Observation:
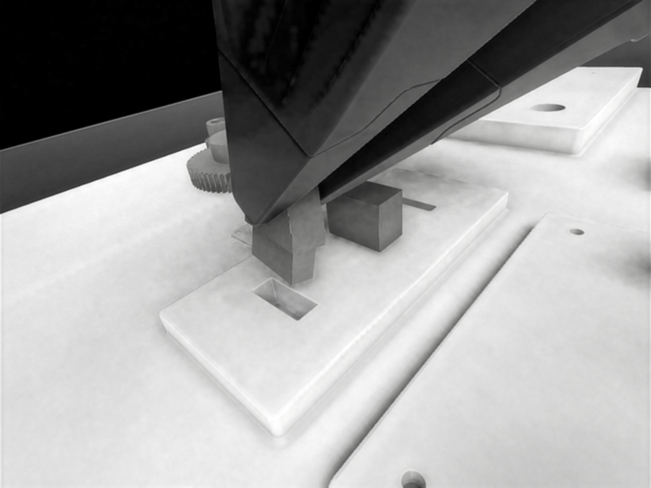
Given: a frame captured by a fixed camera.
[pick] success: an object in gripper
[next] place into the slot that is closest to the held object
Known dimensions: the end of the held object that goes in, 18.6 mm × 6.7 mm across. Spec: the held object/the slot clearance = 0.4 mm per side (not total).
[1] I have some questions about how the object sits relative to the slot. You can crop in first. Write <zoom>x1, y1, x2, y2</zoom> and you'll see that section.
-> <zoom>220, 190, 390, 360</zoom>
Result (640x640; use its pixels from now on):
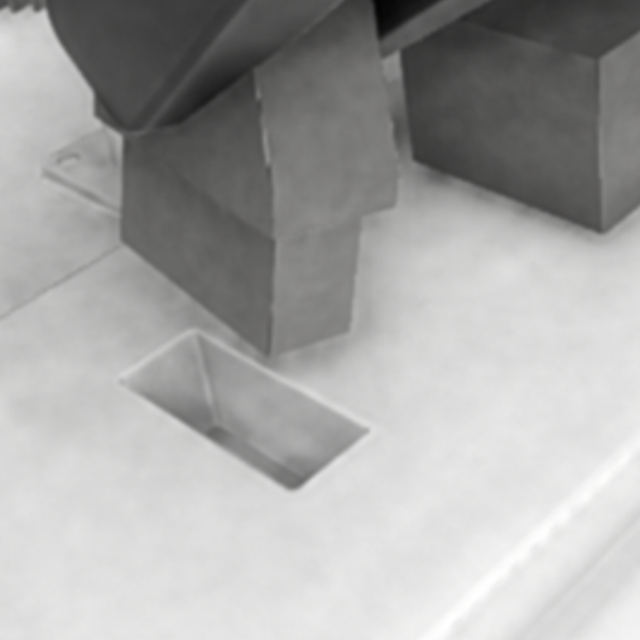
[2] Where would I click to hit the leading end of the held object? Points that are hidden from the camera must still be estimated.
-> (230, 283)
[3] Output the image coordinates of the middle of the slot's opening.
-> (238, 402)
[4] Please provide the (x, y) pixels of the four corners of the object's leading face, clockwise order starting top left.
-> (119, 240), (198, 220), (351, 331), (267, 358)
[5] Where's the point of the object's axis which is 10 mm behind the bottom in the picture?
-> (238, 151)
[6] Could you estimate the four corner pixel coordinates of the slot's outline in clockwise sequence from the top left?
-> (115, 378), (192, 326), (371, 428), (292, 491)
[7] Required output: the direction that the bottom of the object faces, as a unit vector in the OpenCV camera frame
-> [-0.11, 0.90, 0.42]
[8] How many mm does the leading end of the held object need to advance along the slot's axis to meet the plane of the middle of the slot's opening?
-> 9.6 mm
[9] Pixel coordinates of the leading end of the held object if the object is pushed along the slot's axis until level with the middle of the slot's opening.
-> (253, 389)
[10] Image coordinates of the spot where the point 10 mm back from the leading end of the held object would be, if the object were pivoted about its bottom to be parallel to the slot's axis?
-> (203, 161)
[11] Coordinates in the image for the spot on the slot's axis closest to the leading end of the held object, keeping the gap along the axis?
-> (214, 296)
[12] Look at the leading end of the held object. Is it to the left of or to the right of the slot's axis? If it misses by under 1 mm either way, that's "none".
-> Right
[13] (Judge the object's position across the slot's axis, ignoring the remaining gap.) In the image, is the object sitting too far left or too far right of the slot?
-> Right
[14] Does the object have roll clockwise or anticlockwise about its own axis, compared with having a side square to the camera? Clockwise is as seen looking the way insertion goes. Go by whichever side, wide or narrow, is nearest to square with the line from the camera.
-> Anticlockwise
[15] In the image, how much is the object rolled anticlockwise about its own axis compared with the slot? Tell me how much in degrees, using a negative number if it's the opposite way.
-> -6.9
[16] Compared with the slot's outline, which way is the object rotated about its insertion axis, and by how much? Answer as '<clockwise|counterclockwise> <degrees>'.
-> clockwise 6.9
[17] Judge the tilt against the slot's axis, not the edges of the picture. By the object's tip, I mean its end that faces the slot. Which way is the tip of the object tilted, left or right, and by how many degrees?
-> Left, 14.1 degrees
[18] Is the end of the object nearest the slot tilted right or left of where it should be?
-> left
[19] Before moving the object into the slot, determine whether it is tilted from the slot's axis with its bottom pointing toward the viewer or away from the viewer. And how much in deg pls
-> 5.0° toward
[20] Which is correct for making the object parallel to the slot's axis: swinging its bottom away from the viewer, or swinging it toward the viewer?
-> Away
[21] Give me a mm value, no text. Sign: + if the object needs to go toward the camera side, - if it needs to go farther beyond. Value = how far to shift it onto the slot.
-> 1.1
